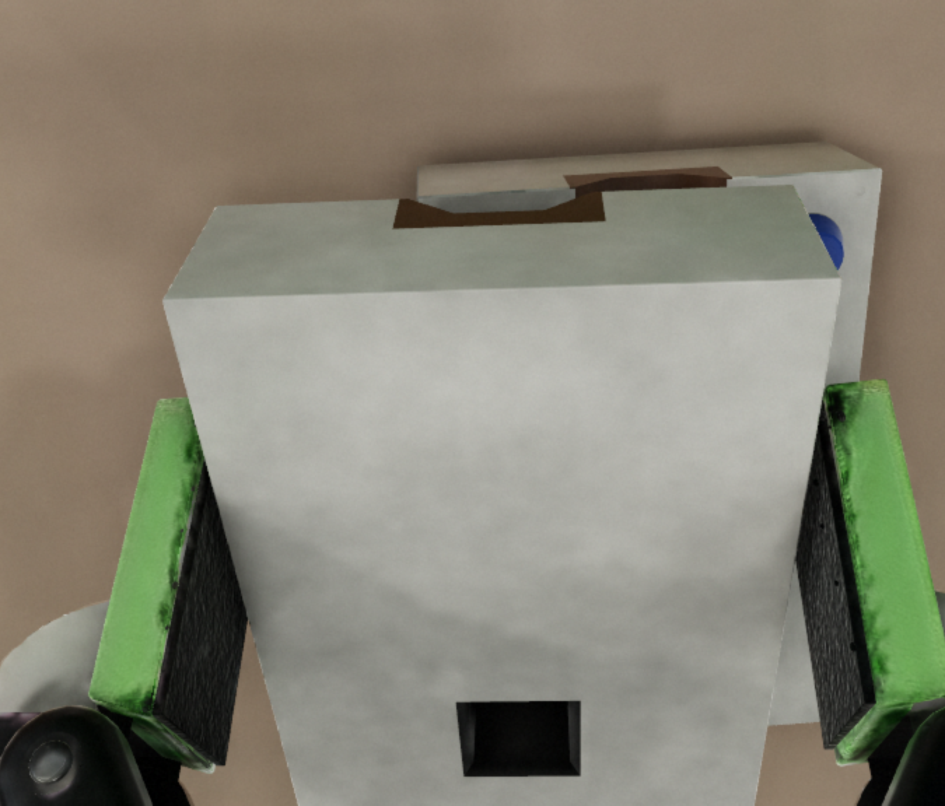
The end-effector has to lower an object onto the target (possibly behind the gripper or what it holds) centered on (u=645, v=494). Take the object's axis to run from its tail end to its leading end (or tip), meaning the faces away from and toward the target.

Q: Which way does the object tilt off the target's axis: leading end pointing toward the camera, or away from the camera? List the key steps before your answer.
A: Leading end at (515, 521)
20 mm back along its center line: (514, 628)
If it were straight, that would be at (529, 604)
The difference has a component of 22.0 px away from the camera
At about 6.61 px/mm, that's 22.0 / 6.61 = 3.3 mm
Its tail end leans asin(3.3 / 20) = 9° that way, so its leading end points toward the camera
Answer: toward
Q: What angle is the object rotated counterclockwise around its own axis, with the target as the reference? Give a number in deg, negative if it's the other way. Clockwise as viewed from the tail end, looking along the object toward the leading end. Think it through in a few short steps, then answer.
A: Across its leading end, its midline runs from (286, 526) to (751, 517)
Matched to the target, that would run from (286, 524) to (750, 518)
So it's rolled about 0°
Answer: 0
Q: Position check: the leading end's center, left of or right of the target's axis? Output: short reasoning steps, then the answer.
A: Leading end at (515, 521), target at (645, 494)
Gap along the axis ≈ 16.8 mm
Pushed straight on, it lands at (506, 466)
Its miss has a component of 125.8 px left
Scale that way ≈ 6.32 px/mm
Offset = 125.8 / 6.32 = 19.9 mm
Answer: left
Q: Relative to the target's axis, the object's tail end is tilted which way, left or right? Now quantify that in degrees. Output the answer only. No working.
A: 8° left
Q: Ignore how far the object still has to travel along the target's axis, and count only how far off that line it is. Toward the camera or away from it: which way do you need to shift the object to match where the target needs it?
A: Away
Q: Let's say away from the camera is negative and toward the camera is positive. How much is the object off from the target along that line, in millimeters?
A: +11.6 mm
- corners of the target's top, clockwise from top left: (413, 194), (886, 165), (824, 723), (456, 752)
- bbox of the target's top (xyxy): [413, 165, 886, 752]
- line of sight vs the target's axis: 31°
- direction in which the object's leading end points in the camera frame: [0.03, -0.58, 0.81]
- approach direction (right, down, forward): [-0.05, -0.41, 0.91]
